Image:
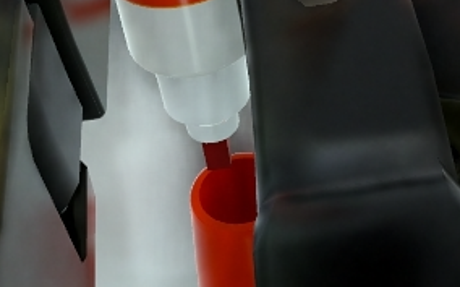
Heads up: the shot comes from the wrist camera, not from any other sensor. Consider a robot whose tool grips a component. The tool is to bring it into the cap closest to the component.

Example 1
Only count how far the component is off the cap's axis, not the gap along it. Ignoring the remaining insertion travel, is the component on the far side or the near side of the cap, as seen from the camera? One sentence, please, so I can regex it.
It is on the near side.
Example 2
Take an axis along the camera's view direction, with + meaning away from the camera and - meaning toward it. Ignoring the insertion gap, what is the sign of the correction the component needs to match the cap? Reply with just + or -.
+
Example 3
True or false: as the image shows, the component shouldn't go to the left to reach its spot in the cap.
True
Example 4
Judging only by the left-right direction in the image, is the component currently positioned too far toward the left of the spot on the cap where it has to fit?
Yes
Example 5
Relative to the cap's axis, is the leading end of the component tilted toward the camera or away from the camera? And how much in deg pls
Toward, 1°
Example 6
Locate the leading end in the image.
(219, 160)
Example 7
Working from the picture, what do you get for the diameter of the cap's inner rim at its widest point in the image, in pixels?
86 px
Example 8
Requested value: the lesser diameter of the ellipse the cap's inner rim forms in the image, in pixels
64 px
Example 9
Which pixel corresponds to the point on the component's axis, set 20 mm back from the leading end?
(195, 42)
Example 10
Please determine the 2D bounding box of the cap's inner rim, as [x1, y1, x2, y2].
[199, 158, 284, 223]
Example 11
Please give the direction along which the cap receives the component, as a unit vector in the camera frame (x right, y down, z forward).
[0.12, 0.85, 0.51]
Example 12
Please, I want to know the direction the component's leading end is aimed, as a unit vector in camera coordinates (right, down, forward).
[0.12, 0.86, 0.50]
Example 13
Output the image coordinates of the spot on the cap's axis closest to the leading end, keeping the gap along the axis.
(232, 138)
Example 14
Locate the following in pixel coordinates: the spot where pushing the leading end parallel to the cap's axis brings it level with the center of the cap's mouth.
(229, 212)
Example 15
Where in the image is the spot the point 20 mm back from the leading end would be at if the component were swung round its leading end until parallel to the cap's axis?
(196, 42)
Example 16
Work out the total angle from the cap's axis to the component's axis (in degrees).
1°
